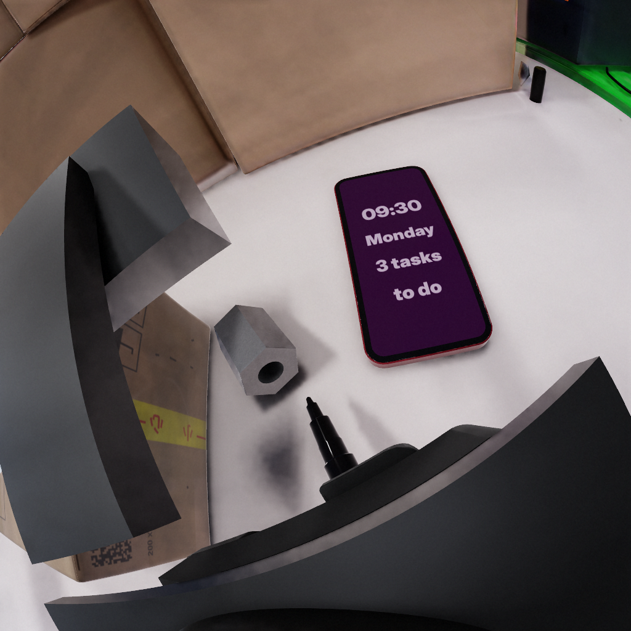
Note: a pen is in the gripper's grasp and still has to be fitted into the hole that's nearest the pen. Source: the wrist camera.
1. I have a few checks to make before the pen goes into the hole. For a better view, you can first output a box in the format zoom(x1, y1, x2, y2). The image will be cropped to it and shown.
zoom(210, 320, 380, 490)
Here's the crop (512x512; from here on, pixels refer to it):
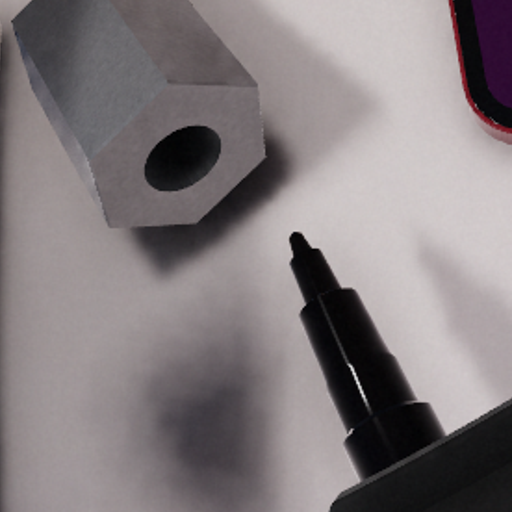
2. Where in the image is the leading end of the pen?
[293, 231]
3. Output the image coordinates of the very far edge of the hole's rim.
[199, 180]
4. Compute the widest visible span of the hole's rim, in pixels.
85 px
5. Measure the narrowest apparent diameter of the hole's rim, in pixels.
55 px
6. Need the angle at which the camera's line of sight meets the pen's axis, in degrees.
60 degrees
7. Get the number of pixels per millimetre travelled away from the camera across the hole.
3.8
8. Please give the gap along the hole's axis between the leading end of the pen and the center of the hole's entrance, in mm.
22 mm
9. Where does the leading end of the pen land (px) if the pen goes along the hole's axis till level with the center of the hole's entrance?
[230, 150]
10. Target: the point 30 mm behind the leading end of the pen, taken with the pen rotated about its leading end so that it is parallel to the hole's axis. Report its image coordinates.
[399, 364]
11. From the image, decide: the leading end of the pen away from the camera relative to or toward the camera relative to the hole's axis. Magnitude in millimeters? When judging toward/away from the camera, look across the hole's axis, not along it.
Away, 6 mm
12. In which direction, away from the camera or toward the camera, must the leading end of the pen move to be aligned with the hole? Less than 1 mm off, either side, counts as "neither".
Toward
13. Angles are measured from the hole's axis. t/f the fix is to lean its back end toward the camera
true
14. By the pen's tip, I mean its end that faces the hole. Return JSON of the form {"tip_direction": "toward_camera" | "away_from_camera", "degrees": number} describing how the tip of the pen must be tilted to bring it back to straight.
{"tip_direction": "away_from_camera", "degrees": 2}
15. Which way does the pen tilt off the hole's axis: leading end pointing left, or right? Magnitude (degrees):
Right, 11 degrees
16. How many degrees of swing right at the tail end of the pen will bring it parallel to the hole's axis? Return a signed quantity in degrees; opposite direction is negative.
11
